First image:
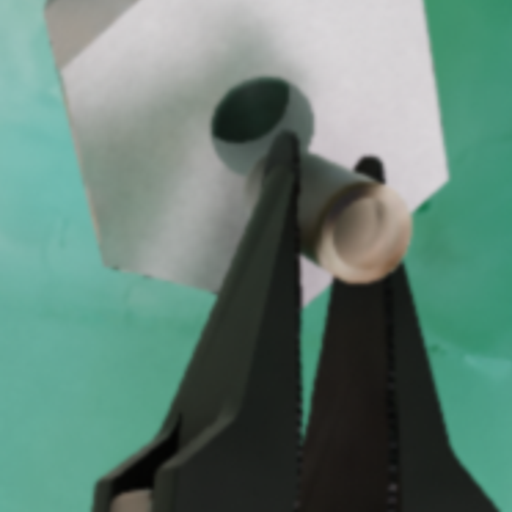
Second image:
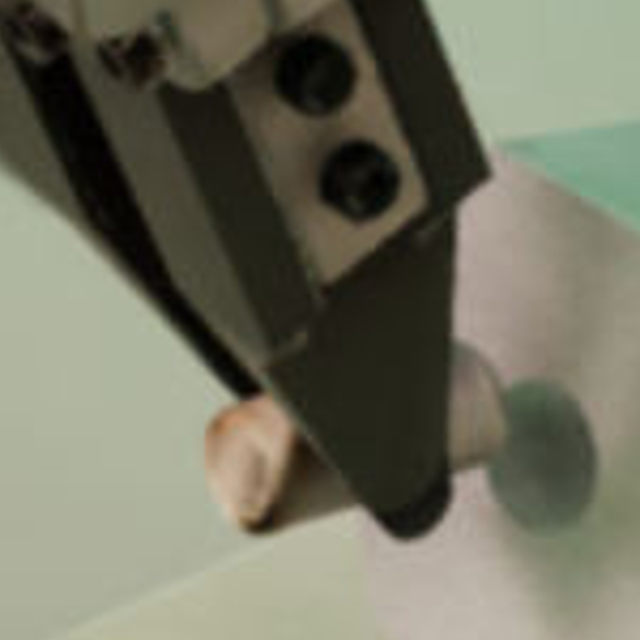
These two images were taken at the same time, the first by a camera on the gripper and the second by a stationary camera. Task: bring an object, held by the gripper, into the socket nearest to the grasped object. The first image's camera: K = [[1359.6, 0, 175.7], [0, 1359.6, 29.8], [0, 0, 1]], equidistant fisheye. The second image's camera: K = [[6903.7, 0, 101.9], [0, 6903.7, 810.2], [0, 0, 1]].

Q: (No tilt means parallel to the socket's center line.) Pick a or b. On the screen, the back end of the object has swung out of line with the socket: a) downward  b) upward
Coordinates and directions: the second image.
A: a
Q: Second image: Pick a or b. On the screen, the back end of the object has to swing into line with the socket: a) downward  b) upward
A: b
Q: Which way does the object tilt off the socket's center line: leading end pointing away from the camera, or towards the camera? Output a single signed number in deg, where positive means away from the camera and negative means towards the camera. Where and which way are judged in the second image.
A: -10
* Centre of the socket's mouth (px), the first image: (263, 128)
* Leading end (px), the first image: (284, 190)
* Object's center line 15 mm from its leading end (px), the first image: (342, 221)
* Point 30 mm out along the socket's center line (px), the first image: (335, 232)
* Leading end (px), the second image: (468, 401)
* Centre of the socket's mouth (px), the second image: (539, 457)
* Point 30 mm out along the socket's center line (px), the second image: (246, 513)
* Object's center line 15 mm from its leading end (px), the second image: (303, 453)
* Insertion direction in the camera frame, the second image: [0.73, -0.16, 0.67]
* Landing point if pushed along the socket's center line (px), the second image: (529, 390)
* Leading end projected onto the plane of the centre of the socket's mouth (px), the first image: (271, 169)
